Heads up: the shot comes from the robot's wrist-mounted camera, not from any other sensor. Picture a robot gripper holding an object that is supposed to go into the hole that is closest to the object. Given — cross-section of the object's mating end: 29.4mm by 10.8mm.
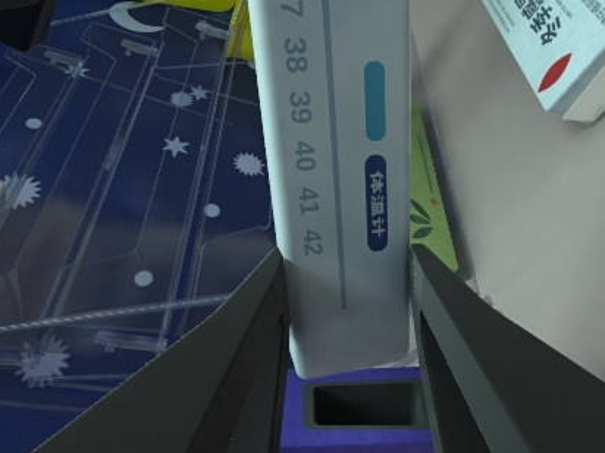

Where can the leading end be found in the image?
(351, 359)
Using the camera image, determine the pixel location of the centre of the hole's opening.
(366, 405)
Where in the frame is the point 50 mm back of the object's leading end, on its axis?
(341, 188)
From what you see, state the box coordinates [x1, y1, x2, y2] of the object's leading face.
[296, 334, 405, 383]
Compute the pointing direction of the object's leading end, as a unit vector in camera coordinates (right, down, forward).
[0.06, 0.93, 0.35]
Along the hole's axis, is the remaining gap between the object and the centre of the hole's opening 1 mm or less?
no
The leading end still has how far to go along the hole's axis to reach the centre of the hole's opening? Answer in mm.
21.6 mm
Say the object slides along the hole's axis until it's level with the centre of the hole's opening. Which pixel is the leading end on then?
(354, 405)
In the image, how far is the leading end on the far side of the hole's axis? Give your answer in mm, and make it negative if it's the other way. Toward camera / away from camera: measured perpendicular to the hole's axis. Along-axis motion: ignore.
0.0
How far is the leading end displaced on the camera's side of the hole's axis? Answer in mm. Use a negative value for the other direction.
0.0
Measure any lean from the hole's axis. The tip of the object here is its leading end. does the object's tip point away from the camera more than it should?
no
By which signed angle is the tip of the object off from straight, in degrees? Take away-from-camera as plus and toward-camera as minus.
-10°
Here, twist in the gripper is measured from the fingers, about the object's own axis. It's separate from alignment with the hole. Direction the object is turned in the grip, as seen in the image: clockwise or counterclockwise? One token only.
counterclockwise
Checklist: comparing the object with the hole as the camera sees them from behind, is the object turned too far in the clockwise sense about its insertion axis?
No
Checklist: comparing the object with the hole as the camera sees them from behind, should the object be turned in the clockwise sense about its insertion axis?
Yes
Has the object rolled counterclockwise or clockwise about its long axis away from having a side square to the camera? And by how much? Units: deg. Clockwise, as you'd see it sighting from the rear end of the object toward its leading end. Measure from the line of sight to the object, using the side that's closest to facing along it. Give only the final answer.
counterclockwise, 14 degrees
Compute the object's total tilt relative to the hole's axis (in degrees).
10 degrees
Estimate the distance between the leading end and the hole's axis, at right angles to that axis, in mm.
3.4 mm
